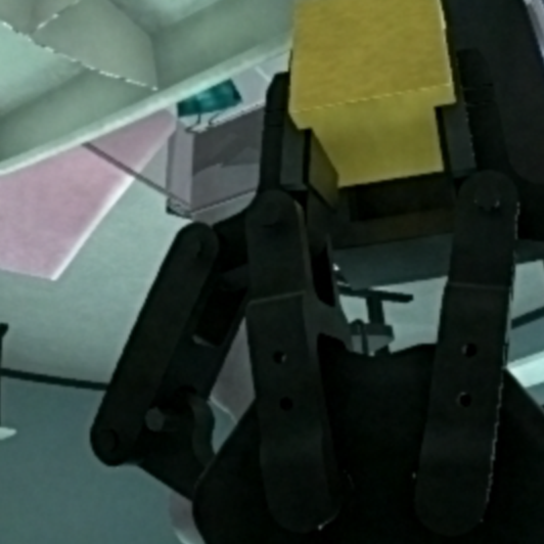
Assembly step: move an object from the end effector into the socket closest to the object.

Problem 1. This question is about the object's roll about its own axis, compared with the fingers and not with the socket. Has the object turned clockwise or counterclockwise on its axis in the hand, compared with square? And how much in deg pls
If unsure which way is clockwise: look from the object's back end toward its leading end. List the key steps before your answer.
Across its leading end, its midline runs from (334, 131) to (460, 110)
Square in the fingers, that would run from (334, 128) to (460, 113)
So it's rolled about 4° counterclockwise
So: 4° counterclockwise
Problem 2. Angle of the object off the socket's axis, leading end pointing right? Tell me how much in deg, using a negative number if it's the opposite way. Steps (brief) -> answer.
Leading end at (396, 121)
30 mm back along its center line: (370, 51)
If it were straight, that would be at (381, 51)
The difference has a component of 10.5 px left
At about 4.32 px/mm, that's 10.5 / 4.32 = 2.4 mm
Its back end leans asin(2.4 / 30) = 5° that way, so its leading end points right
So: 5
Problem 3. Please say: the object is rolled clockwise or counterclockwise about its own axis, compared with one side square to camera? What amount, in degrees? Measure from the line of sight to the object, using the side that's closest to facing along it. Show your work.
Across its leading end, its midline runs from (334, 131) to (460, 110)
Square to the camera, that would run from (335, 143) to (456, 98)
So it's rolled about 13° clockwise
So: 13° clockwise
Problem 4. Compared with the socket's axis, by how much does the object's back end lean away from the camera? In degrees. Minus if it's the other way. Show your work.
If it were straight, the object would be seen about 33° from end-on
It's seen about 35° from end-on
Its back end leans 35 - 33 = 2° away from the camera, so its leading end points toward the camera
So: 2
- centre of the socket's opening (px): (405, 157)
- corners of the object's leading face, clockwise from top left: (333, 81), (452, 60), (468, 166), (335, 188)
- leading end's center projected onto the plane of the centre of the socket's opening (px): (404, 157)
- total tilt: 5°
